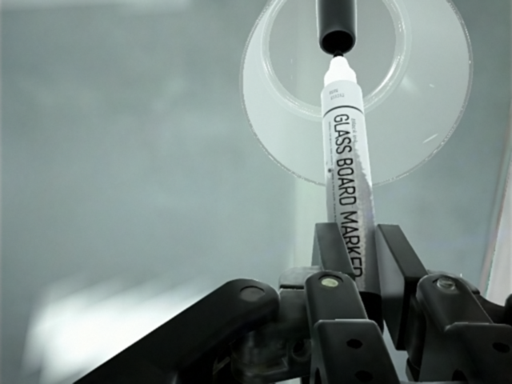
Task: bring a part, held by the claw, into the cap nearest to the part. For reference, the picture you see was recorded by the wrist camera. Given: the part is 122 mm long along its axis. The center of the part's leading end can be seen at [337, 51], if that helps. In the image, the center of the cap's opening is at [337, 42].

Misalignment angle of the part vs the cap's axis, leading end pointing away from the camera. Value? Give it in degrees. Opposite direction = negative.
2
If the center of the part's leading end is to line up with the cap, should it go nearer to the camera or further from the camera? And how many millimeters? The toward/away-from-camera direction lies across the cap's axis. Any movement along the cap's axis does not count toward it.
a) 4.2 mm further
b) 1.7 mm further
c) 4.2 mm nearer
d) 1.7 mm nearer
a
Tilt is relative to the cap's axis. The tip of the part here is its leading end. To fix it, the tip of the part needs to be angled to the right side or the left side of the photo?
It needs to be angled to the right side.
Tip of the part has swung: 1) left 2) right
1
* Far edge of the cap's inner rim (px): [337, 53]
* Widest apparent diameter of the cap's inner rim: 32 px
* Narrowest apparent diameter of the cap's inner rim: 23 px
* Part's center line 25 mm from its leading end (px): [341, 95]
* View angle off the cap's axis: 44°
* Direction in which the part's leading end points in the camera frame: [0.03, -0.84, 0.55]
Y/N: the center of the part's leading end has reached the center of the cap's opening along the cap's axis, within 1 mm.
No
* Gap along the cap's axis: 9.4 mm
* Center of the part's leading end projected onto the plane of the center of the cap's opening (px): [337, 35]
